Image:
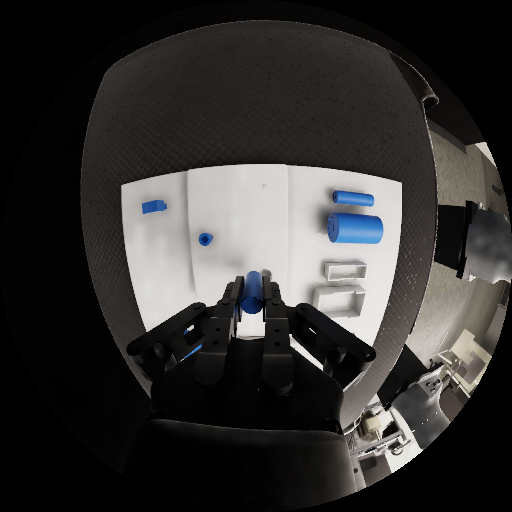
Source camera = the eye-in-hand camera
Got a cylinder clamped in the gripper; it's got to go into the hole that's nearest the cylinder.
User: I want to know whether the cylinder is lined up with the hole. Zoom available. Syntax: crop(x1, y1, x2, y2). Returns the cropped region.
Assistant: crop(220, 210, 320, 310)
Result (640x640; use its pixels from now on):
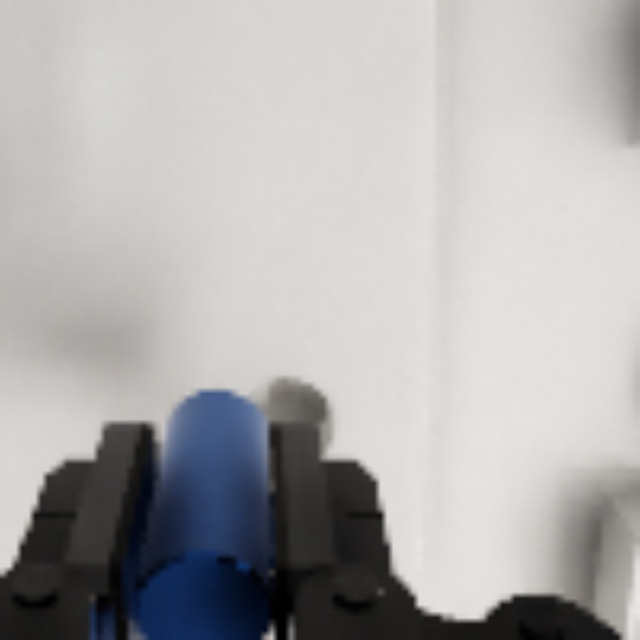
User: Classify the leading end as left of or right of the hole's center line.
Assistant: Left
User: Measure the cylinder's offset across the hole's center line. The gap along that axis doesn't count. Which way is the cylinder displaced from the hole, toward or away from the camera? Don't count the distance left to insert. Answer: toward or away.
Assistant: toward
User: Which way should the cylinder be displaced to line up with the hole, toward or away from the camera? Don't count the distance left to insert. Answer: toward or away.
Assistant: away
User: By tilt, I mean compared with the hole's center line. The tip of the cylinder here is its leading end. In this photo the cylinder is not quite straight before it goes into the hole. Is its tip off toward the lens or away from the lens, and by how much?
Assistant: Toward the lens, 3°
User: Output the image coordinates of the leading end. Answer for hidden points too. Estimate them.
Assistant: [217, 436]
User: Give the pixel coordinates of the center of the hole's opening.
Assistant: [284, 425]
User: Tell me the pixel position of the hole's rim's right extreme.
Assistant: [334, 426]
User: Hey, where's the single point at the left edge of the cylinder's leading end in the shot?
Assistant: [164, 435]
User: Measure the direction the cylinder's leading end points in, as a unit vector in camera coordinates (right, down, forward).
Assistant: [0.02, -0.30, 0.95]
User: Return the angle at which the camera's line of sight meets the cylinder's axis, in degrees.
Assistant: 25°
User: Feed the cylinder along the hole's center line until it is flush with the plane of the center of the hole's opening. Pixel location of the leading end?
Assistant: [221, 397]
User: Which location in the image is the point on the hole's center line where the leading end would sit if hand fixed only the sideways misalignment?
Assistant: [287, 467]
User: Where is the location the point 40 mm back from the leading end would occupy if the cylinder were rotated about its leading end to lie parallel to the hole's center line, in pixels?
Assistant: [204, 557]
